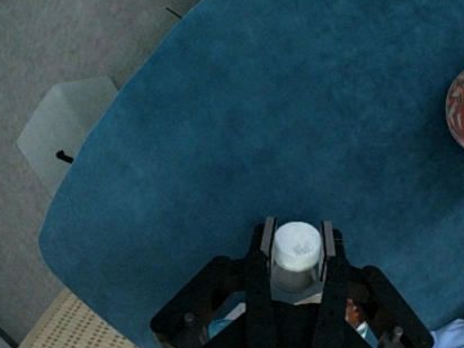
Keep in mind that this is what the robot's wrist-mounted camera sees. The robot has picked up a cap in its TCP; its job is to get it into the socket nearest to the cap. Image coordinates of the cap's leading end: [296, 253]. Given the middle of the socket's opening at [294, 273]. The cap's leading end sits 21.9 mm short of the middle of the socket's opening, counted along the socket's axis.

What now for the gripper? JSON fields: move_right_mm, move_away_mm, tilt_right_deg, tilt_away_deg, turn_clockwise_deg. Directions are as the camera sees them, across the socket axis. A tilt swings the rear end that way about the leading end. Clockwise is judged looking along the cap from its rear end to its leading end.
{"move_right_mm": -0.1, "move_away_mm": 0.2, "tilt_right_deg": 1, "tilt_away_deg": 3, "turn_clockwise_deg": 0}
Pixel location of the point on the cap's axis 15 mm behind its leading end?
[297, 238]
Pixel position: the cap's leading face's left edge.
[273, 251]
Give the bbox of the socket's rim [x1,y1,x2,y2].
[272, 257, 315, 291]
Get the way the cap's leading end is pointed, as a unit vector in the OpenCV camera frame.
[-0.01, 0.70, 0.71]
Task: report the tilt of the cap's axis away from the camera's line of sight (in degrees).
39.5°
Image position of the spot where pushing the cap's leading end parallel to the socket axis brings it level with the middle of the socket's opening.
[294, 274]
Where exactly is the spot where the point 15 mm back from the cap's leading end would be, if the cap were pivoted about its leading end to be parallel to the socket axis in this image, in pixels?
[298, 238]
